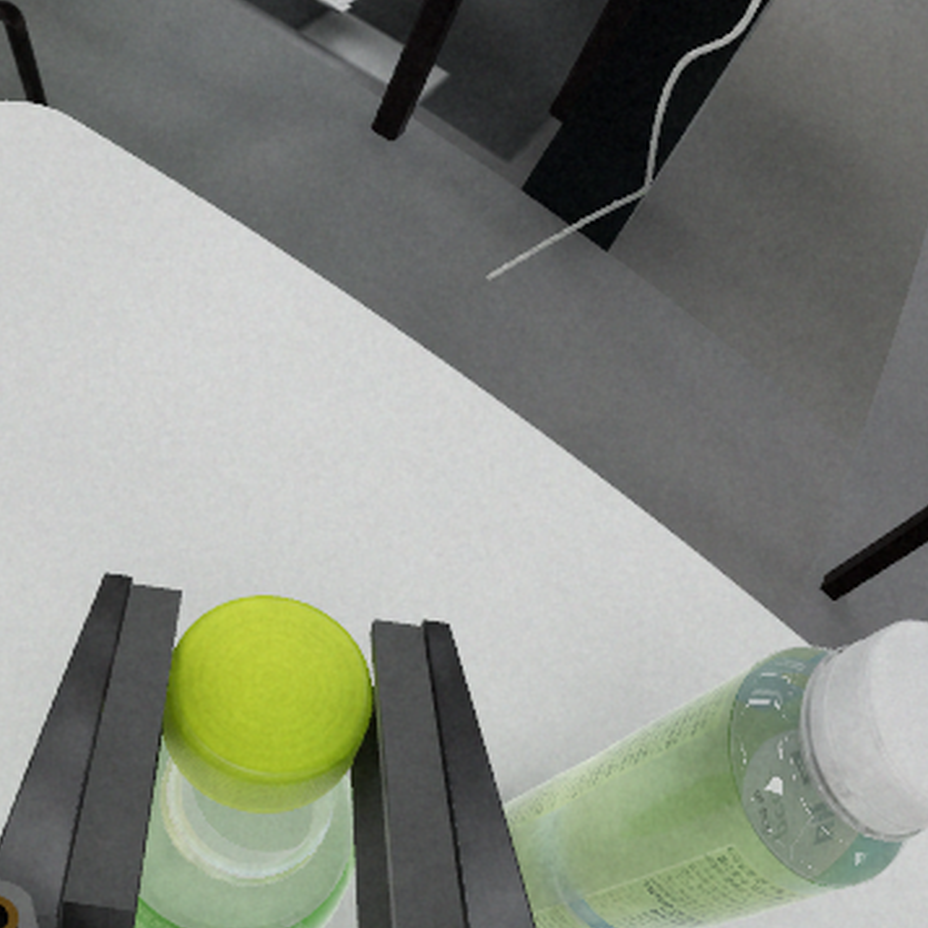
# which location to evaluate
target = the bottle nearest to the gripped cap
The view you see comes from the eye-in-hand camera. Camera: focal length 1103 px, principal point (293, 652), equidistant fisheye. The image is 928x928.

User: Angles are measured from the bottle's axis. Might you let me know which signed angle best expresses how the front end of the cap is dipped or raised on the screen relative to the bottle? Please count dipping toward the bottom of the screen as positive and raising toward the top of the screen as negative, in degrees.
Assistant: +6°

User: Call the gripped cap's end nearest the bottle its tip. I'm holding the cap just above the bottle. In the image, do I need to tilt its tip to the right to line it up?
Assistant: No

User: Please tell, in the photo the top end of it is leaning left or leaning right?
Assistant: left

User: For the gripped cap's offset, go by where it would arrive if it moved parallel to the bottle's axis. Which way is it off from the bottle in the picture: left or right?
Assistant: Left

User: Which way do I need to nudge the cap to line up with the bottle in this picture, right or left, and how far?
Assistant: Right, 5 mm

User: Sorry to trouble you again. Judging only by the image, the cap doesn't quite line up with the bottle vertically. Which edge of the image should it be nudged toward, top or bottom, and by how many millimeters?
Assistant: Bottom, 4 mm

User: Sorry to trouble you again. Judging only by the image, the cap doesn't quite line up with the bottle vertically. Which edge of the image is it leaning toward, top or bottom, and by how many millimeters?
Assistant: Top, 4 mm
